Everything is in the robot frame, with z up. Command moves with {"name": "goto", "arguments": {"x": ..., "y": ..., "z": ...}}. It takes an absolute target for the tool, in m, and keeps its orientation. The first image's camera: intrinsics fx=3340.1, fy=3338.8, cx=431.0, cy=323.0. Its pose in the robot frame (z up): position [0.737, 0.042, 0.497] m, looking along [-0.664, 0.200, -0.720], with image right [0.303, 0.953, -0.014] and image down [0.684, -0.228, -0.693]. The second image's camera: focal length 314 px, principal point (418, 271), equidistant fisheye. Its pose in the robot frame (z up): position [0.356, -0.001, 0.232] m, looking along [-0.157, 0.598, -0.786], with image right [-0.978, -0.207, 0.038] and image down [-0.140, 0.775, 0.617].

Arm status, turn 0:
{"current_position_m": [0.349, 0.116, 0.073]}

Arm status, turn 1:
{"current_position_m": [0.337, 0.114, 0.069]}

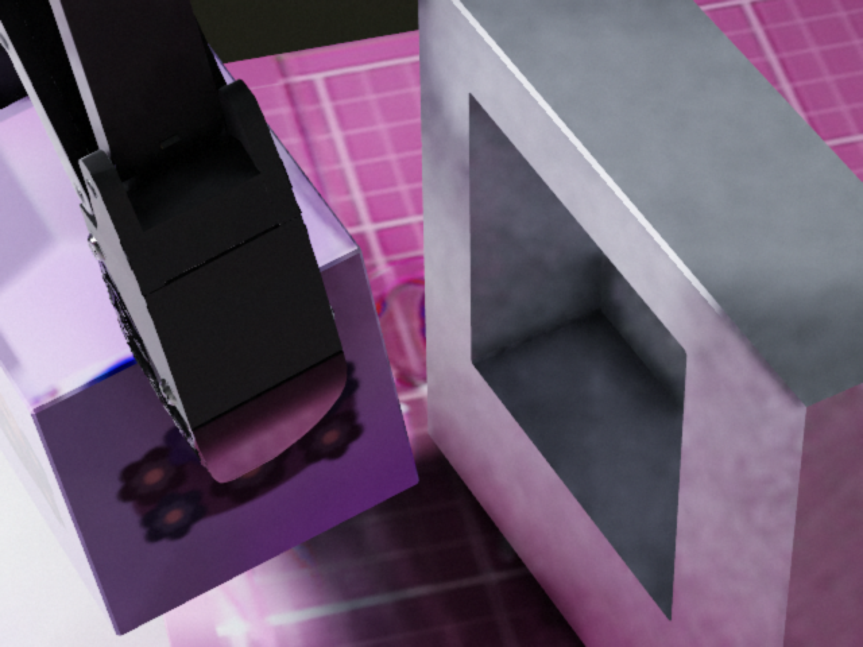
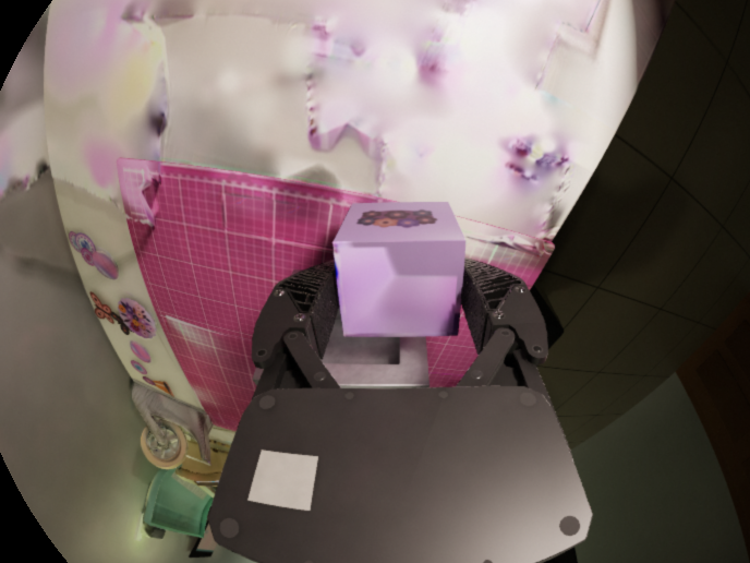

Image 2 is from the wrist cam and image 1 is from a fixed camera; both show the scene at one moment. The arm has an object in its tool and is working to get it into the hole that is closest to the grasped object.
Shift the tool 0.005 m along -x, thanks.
{"name": "goto", "arguments": {"x": 0.332, "y": 0.114, "z": 0.069}}
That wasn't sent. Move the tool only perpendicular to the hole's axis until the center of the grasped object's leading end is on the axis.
{"name": "goto", "arguments": {"x": 0.374, "y": 0.121, "z": 0.059}}
